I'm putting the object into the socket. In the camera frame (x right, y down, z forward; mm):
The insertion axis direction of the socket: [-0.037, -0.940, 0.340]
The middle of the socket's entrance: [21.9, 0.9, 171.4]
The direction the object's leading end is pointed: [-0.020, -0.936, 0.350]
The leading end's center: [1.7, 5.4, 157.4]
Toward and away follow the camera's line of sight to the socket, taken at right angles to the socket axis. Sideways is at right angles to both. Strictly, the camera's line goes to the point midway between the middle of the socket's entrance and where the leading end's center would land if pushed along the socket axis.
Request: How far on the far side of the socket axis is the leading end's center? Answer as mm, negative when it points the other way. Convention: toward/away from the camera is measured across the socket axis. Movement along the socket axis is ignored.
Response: -13.4
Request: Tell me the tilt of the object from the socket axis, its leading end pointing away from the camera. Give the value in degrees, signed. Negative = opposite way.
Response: 1
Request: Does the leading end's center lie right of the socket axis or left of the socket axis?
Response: left
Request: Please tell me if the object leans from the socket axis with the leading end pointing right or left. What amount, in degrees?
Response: right, 1°
